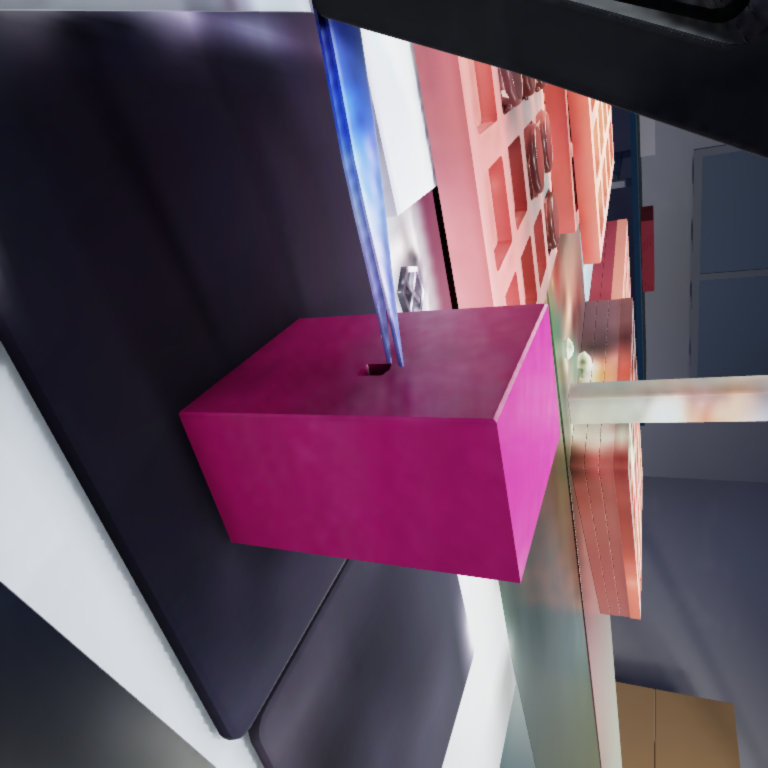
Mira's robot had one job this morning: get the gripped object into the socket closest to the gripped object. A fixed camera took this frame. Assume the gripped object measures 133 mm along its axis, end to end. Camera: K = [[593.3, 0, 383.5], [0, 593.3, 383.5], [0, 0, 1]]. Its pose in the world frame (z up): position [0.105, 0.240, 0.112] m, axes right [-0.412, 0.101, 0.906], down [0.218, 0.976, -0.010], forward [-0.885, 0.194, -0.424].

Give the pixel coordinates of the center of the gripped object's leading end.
x=395, y=364
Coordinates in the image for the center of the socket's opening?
x=374, y=369
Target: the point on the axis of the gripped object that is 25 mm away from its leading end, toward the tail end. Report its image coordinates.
x=379, y=265
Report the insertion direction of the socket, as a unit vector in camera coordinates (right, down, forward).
[0.21, 0.88, 0.42]
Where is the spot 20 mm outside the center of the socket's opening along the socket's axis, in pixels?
x=355, y=289
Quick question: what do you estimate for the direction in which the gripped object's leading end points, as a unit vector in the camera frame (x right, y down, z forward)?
[0.14, 0.80, 0.59]
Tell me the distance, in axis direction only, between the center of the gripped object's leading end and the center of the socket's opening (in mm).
1.2
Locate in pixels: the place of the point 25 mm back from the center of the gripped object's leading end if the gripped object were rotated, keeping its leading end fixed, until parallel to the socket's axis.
x=372, y=259
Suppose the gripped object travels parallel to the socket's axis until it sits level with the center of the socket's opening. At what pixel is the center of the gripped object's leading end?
x=396, y=368
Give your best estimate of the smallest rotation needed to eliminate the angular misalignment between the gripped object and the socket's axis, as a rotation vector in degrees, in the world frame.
[7, 2, -8]
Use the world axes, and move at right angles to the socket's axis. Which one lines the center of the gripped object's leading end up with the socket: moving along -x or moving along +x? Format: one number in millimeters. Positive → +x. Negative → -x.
0.1
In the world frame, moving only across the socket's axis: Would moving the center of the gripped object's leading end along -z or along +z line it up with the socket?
-z
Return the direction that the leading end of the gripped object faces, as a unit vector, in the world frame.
[-0.40, 0.91, -0.12]
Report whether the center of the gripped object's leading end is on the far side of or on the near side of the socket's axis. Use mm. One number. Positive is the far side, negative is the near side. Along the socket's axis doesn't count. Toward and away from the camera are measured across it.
-2.4
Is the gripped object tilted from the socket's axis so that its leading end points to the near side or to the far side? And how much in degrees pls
11° to the far side
